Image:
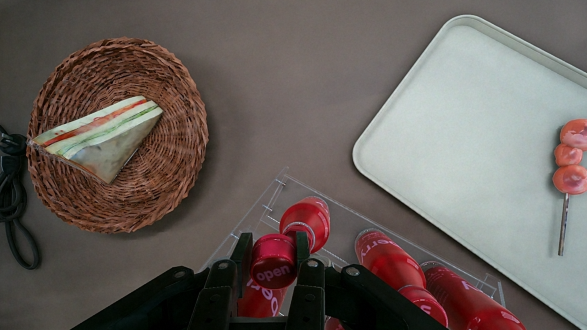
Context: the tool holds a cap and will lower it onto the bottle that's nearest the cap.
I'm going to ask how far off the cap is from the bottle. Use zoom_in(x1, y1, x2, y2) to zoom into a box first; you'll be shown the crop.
zoom_in(200, 190, 320, 310)
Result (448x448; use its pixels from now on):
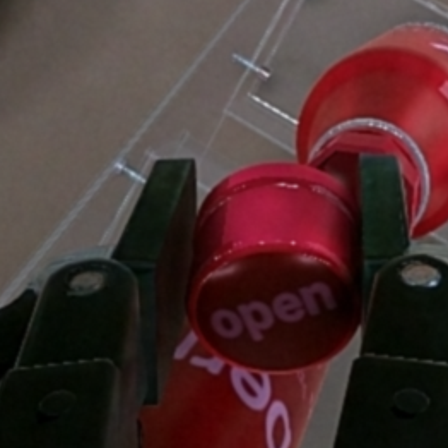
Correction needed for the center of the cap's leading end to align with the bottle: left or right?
right
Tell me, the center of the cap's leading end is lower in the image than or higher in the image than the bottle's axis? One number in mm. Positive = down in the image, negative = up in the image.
0.9
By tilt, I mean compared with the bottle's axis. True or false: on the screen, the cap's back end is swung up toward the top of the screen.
False
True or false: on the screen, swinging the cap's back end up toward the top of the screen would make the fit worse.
False
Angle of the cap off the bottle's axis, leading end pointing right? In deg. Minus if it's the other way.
-9
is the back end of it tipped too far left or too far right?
right
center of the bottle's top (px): [352, 205]
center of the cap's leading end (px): [280, 231]
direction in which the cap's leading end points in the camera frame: [-0.02, -0.37, 0.93]
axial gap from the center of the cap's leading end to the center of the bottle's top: 15.7 mm
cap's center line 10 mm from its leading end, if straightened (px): [266, 249]
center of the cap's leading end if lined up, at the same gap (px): [339, 228]
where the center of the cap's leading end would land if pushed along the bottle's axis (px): [299, 208]
